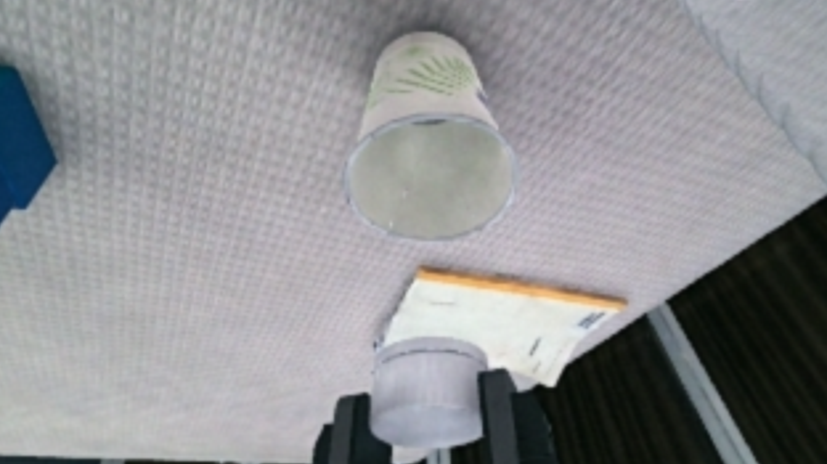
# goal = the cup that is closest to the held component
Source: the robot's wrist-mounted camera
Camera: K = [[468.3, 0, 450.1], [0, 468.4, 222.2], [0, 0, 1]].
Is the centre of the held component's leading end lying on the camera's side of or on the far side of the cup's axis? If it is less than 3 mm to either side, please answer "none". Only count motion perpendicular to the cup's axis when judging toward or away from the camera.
camera's side

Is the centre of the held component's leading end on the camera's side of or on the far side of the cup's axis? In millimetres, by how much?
camera's side, 12.7 mm
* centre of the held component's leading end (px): (430, 363)
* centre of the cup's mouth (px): (435, 188)
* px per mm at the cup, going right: 2.4
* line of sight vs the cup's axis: 46°
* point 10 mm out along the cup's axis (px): (436, 206)
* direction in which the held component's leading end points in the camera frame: [-0.04, -0.74, 0.67]
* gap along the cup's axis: 79.8 mm
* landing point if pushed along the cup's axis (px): (420, 166)
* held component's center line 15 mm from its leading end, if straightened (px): (433, 419)
